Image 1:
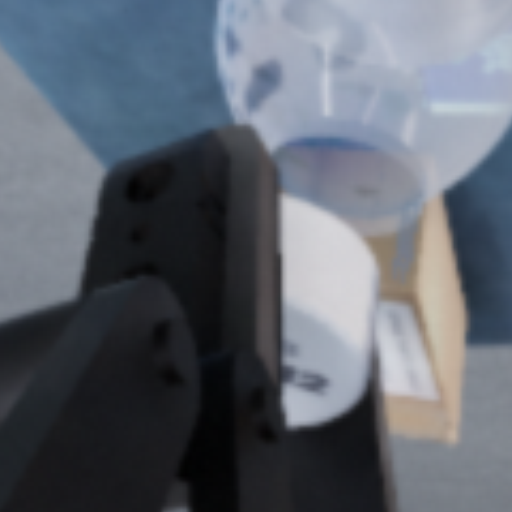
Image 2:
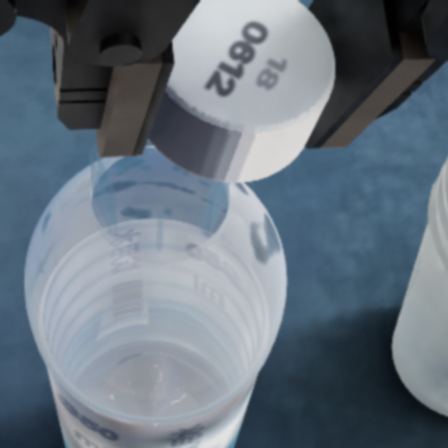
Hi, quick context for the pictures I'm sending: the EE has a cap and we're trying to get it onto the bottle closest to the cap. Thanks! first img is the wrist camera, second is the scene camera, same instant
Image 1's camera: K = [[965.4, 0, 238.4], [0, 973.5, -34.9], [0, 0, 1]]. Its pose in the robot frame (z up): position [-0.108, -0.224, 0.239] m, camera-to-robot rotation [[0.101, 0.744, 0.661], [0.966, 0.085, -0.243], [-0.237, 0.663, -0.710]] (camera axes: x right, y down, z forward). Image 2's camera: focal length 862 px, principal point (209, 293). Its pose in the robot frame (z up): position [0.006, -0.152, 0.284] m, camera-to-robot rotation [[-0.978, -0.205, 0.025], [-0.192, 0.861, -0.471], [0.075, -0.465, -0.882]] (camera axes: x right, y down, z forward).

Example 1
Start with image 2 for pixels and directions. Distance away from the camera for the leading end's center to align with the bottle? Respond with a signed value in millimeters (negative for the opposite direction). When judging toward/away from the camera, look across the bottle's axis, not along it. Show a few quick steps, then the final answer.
Image 2: leading end at (222, 109), bottle at (162, 154)
Image 1: leading end at (272, 261), bottle at (328, 257)
Let g be the gap along the axis, d the offset away from image 2's camera, and s the offset to the right in image 2
s ≈ 9.6 mm
In image 2 it looks 8.1 mm out along the axis: 0.6 g + 0.8 d - 0.04 s = 8.1
In image 1 it looks 2.3 mm out along the axis: 0.86 g + 0.14 d - 0.49 s = 2.3
Solving: g = 7.3 mm, d = 5.1 mm
Final answer: -5.1

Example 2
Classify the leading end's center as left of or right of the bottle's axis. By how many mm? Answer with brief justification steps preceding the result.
Leading end at (222, 109), bottle at (162, 154)
Gap along the axis ≈ 7.3 mm
Pushed straight on, it lands at (219, 136)
Its miss has a component of 54.6 px right
Scale that way ≈ 5.67 px/mm
Offset = 54.6 / 5.67 = 9.6 mm
Final answer: Right, 9.6 mm

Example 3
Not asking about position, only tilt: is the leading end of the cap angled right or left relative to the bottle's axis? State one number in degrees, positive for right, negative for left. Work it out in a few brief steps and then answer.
Leading end at (222, 109)
10 mm back along its center line: (234, 71)
If it were straight, that would be at (228, 68)
The difference has a component of 7.0 px right
At about 6.24 px/mm, that's 7.0 / 6.24 = 1.1 mm
Its back end leans asin(1.1 / 10) = 6° that way, so its leading end points left
Final answer: -6

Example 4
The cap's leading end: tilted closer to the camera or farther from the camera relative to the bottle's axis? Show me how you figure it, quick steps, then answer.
If it were straight, the cap would be seen about 40° from end-on
It's seen about 38° from end-on
Its back end leans 40 - 38 = 2° closer to the camera, so its leading end points farther from the camera
Final answer: Farther
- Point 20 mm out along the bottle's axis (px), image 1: (303, 387)
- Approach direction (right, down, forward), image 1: [0.24, -0.66, 0.71]
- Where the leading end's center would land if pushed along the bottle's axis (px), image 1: (282, 216)
